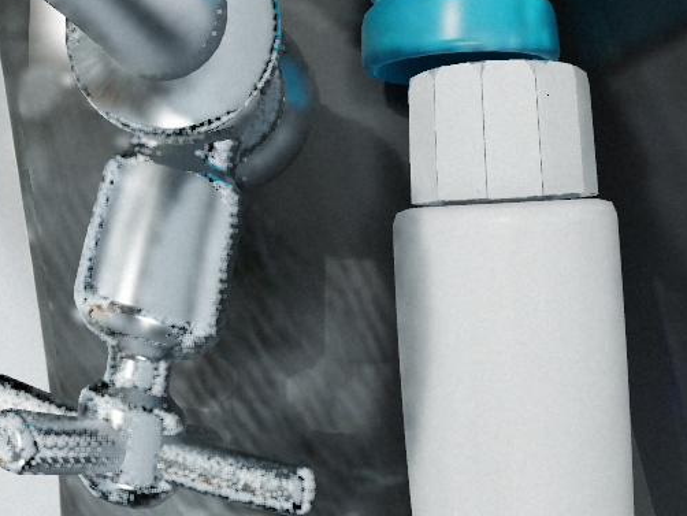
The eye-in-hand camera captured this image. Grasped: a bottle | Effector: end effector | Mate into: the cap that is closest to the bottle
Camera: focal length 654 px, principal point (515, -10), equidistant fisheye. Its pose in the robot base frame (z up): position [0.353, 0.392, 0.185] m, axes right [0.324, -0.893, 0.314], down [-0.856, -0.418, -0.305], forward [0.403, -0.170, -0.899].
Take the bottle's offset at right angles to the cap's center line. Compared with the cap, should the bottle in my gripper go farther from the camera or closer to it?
It should go farther from the camera.

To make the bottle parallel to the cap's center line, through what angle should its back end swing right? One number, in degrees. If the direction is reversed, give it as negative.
1.4

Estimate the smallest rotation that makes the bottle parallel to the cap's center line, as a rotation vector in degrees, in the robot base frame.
[1, -2, 2]

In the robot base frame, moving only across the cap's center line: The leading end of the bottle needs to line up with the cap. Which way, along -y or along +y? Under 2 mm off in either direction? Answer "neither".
+y

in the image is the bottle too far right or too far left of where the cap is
too far right

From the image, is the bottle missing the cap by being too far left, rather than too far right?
No

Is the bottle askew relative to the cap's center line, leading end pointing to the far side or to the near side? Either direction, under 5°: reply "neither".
neither

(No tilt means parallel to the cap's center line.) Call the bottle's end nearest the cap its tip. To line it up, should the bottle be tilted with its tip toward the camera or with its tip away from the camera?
Tilt it 2.8° with its tip toward the camera.

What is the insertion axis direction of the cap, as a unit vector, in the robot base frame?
[0.91, 0.42, 0.00]

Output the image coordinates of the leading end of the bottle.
(497, 81)

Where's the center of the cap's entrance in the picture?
(461, 70)

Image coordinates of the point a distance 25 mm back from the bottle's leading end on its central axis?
(504, 216)

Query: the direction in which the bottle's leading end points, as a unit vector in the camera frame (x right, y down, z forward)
[-0.06, -0.94, 0.35]

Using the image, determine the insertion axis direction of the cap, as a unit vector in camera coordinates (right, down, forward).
[-0.08, -0.95, 0.30]

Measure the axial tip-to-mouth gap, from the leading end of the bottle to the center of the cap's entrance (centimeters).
0.4

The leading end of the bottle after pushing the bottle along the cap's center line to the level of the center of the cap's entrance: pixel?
(495, 60)
